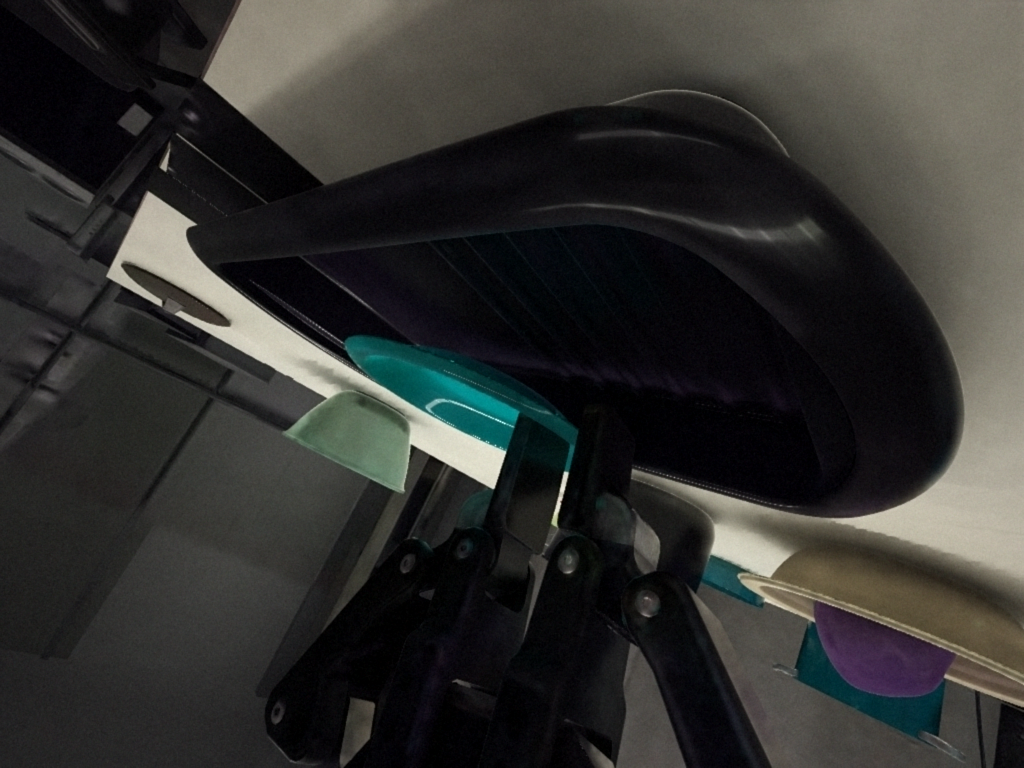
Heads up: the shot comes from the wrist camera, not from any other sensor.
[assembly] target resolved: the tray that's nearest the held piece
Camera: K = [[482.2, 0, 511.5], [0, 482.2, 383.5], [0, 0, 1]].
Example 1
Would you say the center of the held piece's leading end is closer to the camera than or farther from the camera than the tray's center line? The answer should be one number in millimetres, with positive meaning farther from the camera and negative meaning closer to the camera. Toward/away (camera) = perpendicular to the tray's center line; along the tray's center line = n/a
0.8
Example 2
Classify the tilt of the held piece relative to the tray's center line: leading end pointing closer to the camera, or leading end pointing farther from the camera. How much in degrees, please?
0°
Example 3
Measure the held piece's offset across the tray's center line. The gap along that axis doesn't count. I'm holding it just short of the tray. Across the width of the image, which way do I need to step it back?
To the left.
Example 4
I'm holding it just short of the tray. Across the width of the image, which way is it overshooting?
To the right.
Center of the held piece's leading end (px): (489, 389)
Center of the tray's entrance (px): (464, 371)
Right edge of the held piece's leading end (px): (565, 427)
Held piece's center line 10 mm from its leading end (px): (477, 413)
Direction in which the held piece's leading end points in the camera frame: [0.42, -0.87, 0.27]
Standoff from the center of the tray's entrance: 1.4 mm
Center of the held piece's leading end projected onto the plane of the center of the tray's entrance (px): (490, 385)
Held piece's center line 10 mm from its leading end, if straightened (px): (476, 413)
